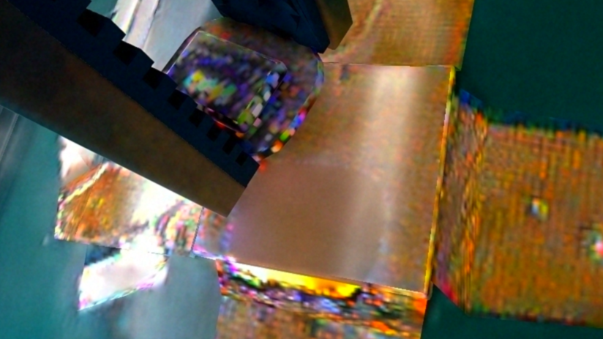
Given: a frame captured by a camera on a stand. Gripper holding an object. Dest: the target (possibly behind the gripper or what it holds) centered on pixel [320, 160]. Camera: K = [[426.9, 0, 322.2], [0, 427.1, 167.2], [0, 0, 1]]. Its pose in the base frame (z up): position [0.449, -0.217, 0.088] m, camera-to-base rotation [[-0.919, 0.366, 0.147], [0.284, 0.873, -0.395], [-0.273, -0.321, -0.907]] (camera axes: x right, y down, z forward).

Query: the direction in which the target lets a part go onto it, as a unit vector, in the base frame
[0.00, 0.00, -1.00]
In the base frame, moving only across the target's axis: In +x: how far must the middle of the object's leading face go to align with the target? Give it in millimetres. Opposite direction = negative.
-6
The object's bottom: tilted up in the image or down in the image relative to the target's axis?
down
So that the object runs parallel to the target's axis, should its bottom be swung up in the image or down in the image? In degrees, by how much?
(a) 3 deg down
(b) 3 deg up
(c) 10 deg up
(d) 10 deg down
b
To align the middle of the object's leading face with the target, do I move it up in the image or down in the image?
down
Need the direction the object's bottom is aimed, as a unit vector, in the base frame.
[0.02, 0.06, -1.00]
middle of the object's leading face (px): (235, 85)
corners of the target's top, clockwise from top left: (240, 57), (458, 61), (430, 302), (185, 255)
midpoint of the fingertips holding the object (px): (235, 86)
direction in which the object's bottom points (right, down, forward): [0.27, 0.38, 0.89]
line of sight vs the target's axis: 26 deg
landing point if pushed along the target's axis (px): (283, 137)
